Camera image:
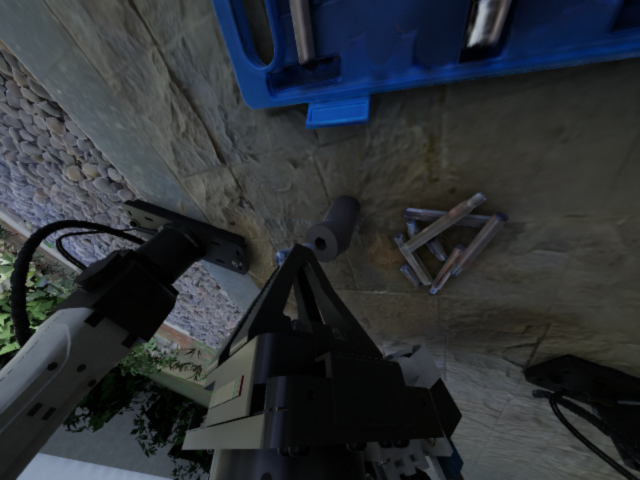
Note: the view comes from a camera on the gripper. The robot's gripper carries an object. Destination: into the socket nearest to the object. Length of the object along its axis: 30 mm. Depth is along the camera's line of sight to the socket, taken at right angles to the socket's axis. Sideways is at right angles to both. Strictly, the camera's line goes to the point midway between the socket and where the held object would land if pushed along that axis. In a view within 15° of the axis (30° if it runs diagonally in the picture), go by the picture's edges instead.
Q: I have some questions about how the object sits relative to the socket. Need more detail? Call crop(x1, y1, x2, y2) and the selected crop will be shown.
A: crop(250, 220, 350, 320)
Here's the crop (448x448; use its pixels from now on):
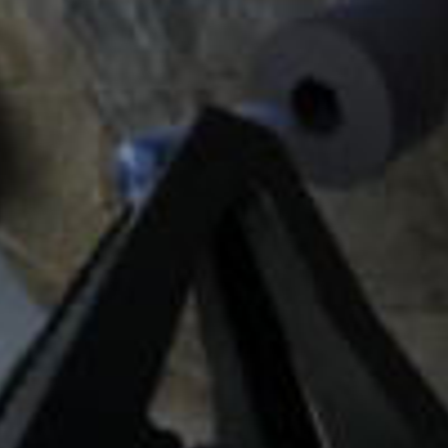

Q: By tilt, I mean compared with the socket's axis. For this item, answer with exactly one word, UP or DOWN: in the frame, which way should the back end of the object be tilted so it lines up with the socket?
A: DOWN

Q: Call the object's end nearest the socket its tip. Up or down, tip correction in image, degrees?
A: Up 7.5°
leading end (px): (267, 131)
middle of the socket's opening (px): (315, 108)
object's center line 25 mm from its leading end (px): (157, 167)
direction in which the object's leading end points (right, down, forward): [0.63, -0.18, 0.76]
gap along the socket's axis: 14.0 mm
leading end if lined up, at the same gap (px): (268, 134)
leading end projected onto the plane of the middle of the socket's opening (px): (315, 105)
